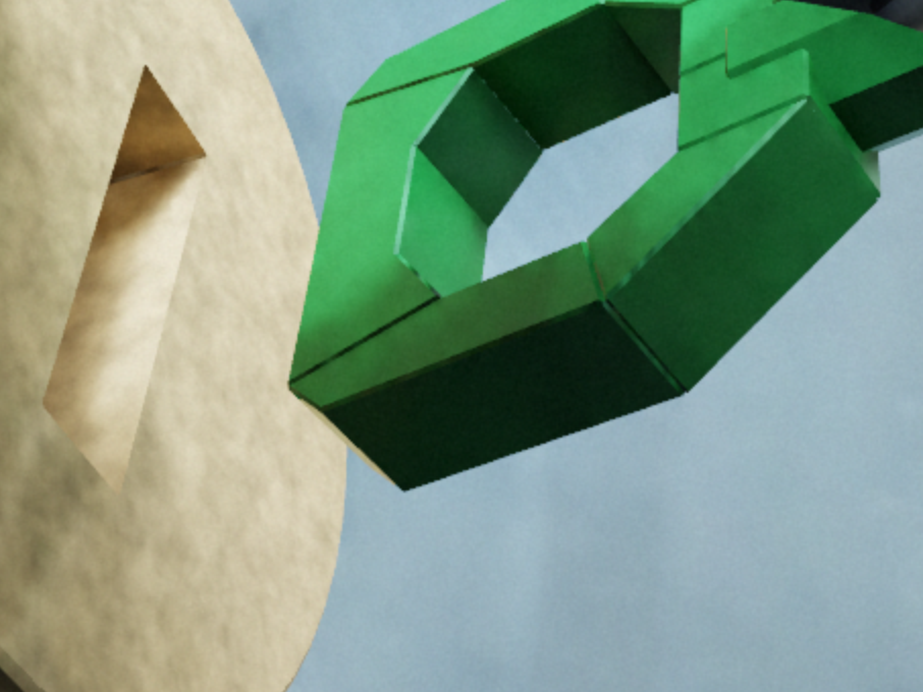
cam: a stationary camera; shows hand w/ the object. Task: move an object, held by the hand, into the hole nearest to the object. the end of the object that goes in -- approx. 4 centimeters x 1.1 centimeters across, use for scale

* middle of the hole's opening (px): (132, 267)
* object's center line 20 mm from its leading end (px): (563, 190)
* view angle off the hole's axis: 61 deg
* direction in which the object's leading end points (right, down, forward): [-0.78, 0.33, 0.54]
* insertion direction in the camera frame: [-0.88, 0.21, 0.42]
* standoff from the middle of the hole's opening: 19.1 mm
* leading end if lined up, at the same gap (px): (332, 214)
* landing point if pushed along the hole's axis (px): (156, 327)
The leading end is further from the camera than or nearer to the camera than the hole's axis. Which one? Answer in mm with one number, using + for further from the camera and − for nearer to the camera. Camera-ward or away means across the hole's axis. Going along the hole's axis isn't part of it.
+1.4
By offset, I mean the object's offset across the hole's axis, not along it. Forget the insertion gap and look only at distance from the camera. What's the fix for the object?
Move it toward the camera.
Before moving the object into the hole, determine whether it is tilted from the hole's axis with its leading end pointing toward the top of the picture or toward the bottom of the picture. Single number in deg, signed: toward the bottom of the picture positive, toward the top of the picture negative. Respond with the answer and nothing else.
+8
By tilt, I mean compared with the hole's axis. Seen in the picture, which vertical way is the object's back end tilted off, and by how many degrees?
Up, 8°
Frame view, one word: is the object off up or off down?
down
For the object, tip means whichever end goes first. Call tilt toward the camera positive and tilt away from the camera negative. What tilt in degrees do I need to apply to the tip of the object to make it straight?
+7°
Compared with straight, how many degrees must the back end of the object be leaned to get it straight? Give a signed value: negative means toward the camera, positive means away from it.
+7°
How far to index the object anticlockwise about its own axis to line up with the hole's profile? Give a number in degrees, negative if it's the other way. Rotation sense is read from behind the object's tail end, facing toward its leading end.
0
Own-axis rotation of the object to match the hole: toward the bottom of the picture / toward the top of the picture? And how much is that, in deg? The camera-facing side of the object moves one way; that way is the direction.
0 deg
